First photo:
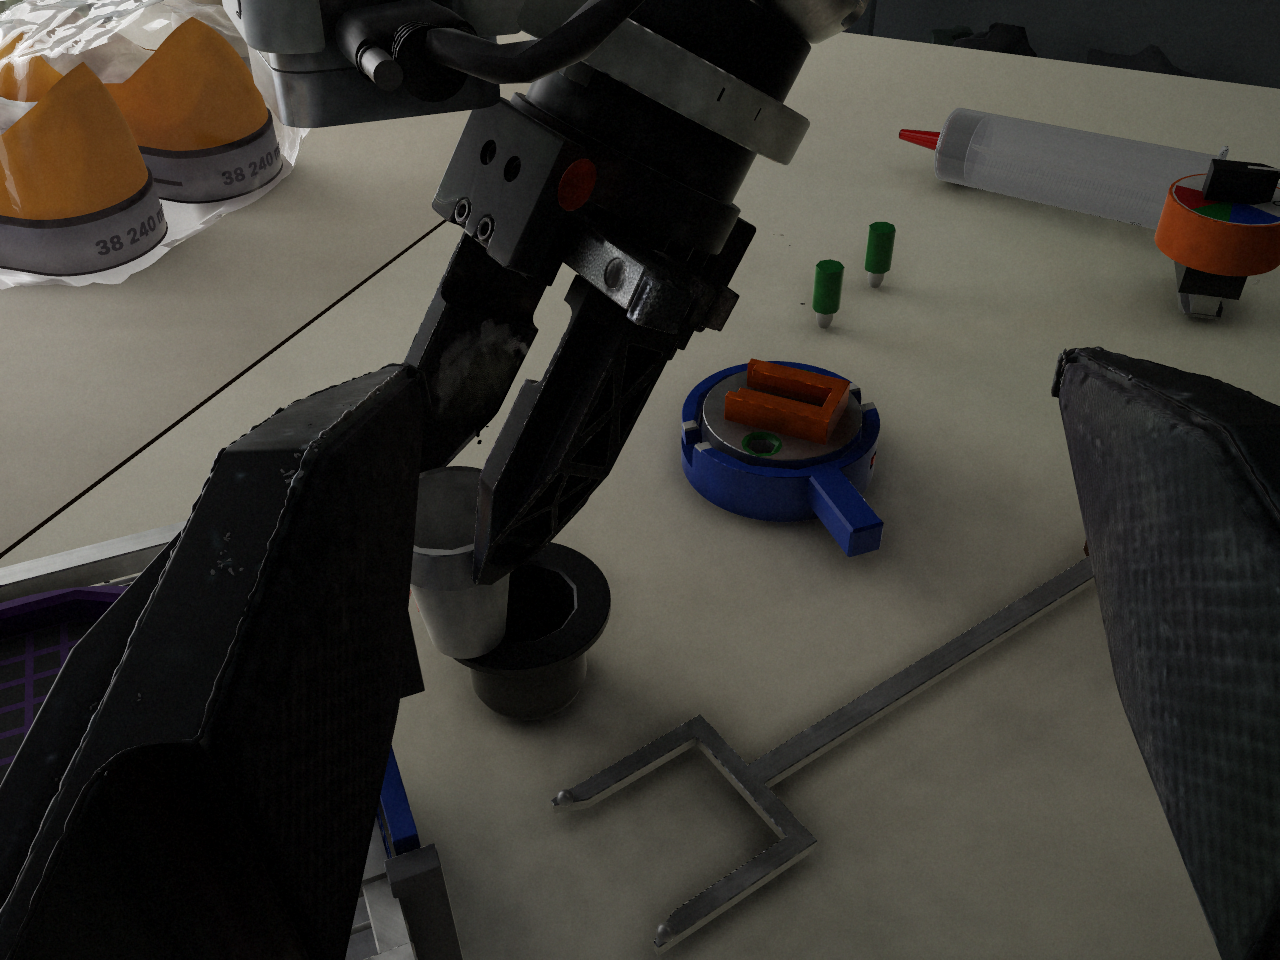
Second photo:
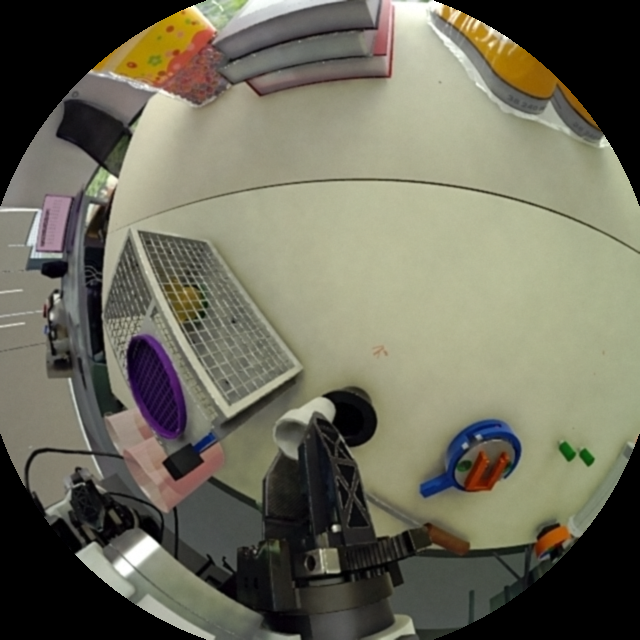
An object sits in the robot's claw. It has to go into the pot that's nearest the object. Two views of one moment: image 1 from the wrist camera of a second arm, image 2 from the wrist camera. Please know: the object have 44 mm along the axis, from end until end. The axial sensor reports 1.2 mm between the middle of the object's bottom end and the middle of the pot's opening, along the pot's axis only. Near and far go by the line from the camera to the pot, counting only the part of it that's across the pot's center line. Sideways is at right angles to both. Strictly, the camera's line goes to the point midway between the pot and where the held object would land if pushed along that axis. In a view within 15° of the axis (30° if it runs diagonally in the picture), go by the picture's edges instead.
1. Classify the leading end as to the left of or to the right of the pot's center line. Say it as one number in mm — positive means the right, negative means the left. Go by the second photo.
-17.9
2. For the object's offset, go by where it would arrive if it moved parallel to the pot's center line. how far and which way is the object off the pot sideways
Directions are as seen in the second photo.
17.9 mm left
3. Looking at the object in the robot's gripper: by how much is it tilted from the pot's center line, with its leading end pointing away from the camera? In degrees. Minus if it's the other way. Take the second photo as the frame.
-1
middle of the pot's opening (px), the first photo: (520, 600)
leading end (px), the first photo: (468, 630)
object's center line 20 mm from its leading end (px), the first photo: (460, 578)
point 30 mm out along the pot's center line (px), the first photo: (510, 519)
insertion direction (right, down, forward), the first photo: [0.02, 0.77, 0.64]
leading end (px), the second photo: (322, 409)
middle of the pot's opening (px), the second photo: (343, 421)
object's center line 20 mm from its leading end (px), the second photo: (312, 422)
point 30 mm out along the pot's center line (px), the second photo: (330, 443)
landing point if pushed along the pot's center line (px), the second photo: (323, 408)
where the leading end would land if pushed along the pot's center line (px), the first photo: (468, 633)
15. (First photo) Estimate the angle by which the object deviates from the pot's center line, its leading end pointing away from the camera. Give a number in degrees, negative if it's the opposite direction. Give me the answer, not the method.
1
